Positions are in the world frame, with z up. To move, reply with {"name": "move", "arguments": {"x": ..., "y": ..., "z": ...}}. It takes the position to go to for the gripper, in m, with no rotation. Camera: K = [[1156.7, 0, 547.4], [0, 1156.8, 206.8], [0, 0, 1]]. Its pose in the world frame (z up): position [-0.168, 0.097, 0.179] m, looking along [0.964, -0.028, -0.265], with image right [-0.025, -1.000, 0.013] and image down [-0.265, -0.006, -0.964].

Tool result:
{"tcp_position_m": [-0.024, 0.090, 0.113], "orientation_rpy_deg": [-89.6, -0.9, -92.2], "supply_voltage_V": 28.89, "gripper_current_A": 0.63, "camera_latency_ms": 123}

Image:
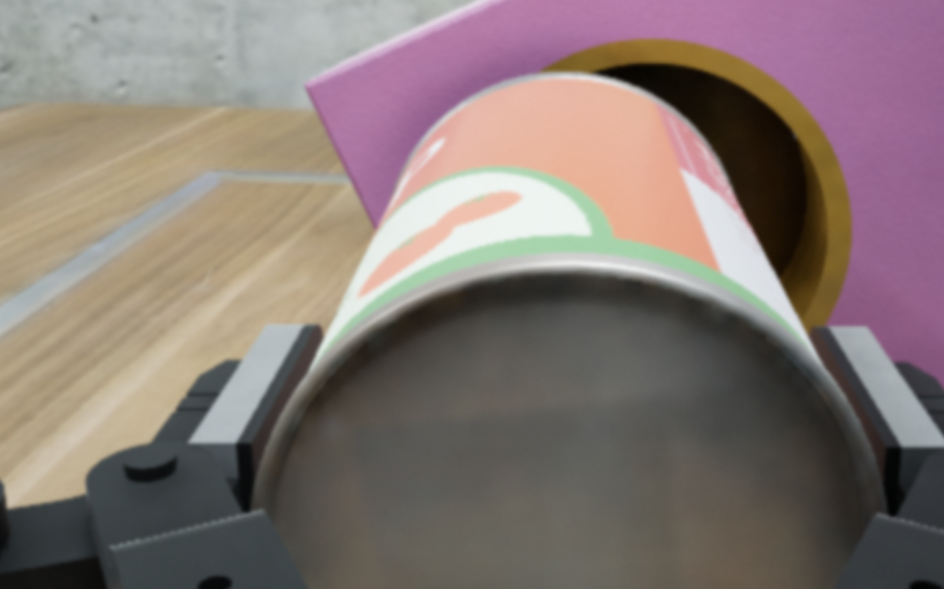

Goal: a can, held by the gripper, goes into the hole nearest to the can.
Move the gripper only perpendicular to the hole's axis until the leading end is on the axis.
{"name": "move", "arguments": {"x": -0.026, "y": 0.074, "z": 0.114}}
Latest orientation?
[-89.6, -0.9, -92.2]
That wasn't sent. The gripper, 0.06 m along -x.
{"name": "move", "arguments": {"x": -0.084, "y": 0.090, "z": 0.113}}
